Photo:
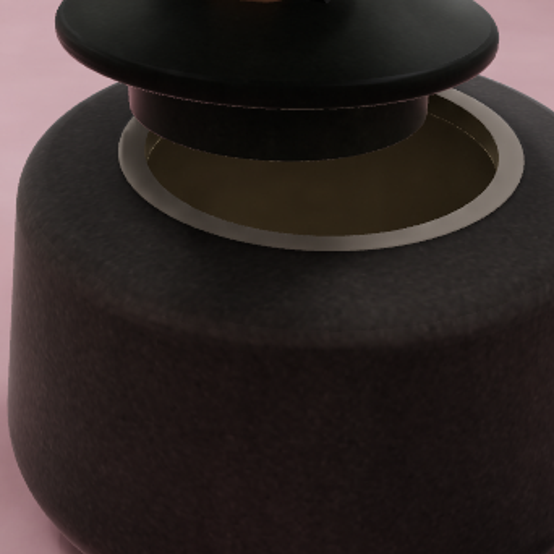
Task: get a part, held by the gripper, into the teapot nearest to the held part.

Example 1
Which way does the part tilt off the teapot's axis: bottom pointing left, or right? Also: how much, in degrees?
Left, 0.9°

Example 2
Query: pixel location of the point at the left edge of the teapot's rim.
(144, 139)

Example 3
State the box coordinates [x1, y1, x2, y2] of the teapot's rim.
[146, 71, 499, 234]

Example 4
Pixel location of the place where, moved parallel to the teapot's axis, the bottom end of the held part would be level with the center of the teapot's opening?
(280, 135)

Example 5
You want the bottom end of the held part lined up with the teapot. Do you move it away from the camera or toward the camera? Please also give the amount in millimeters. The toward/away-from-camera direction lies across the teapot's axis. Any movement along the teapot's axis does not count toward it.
Toward, 2.1 mm

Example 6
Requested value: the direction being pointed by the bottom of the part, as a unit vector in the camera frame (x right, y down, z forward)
[-0.06, 0.85, 0.52]

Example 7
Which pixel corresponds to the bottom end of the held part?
(280, 104)

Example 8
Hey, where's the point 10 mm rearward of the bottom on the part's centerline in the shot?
(281, 35)

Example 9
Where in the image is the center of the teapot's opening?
(323, 143)

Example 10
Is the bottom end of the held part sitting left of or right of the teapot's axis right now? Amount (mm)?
Left, 6.2 mm

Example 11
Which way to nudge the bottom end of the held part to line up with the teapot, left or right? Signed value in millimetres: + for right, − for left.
6.2

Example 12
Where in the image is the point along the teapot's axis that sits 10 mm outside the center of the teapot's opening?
(324, 78)

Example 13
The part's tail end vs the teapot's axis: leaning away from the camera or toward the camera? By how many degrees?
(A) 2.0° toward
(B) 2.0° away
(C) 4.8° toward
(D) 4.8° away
D
